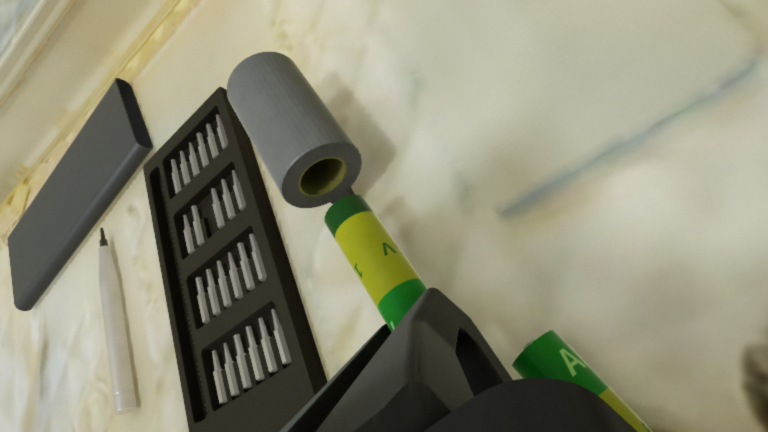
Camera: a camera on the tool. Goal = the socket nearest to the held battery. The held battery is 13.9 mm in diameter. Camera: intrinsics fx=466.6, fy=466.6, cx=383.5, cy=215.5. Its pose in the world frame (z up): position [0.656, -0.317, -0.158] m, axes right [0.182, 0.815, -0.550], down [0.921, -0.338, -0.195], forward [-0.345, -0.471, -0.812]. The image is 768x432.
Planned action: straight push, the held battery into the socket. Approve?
No. Shift the held battery 3.3 mm towards the camera. Then guide it straight in.
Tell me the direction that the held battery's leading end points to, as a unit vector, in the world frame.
[-0.91, -0.41, -0.01]
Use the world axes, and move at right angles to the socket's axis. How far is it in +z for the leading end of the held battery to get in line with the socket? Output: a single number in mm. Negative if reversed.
3.0
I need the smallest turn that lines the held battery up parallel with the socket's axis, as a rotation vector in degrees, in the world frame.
[0, 1, -1]
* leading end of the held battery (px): [345, 210]
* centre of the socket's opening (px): [323, 177]
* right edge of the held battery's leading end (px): [364, 198]
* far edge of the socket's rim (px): [331, 189]
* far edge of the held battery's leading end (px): [351, 221]
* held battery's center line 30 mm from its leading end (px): [396, 289]
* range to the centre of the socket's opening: 14.4 cm
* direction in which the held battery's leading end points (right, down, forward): [-0.50, -0.70, 0.52]
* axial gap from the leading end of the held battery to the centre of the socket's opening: 12.5 mm
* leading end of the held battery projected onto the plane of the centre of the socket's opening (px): [326, 182]
